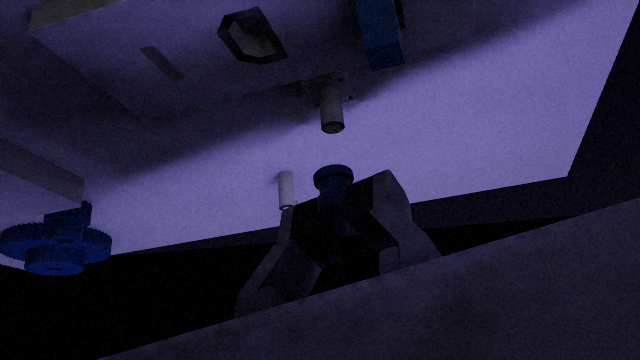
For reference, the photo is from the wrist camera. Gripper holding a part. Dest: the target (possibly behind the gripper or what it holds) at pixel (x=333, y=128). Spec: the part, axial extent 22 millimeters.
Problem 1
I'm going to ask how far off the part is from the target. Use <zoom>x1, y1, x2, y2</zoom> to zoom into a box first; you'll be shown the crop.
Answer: <zoom>240, 90, 420, 270</zoom>
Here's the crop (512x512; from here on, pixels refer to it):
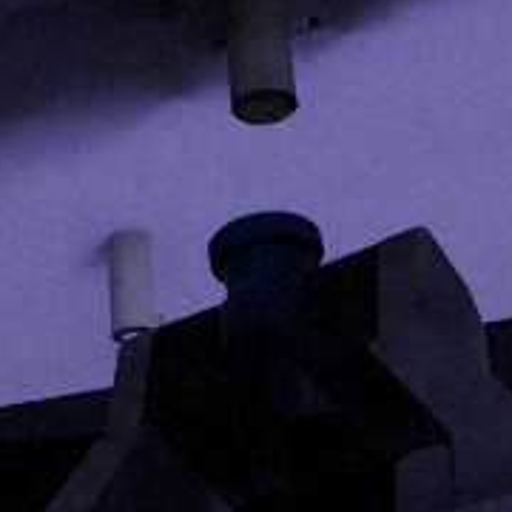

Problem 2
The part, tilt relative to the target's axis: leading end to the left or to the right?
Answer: left

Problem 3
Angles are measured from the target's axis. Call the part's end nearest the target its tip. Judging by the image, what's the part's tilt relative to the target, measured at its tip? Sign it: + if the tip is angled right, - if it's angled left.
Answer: -3°

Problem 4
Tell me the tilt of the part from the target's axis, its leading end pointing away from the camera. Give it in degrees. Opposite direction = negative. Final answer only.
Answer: +7

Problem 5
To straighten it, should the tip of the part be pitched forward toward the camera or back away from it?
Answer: The tip should be pitched forward toward the camera.
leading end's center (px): (264, 240)
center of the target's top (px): (264, 109)
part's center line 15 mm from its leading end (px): (280, 351)
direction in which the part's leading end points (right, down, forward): [-0.11, -0.86, 0.50]
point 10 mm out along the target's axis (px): (271, 180)
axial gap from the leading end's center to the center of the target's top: 17.8 mm
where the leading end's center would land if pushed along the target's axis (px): (251, 110)
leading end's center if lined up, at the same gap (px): (277, 239)
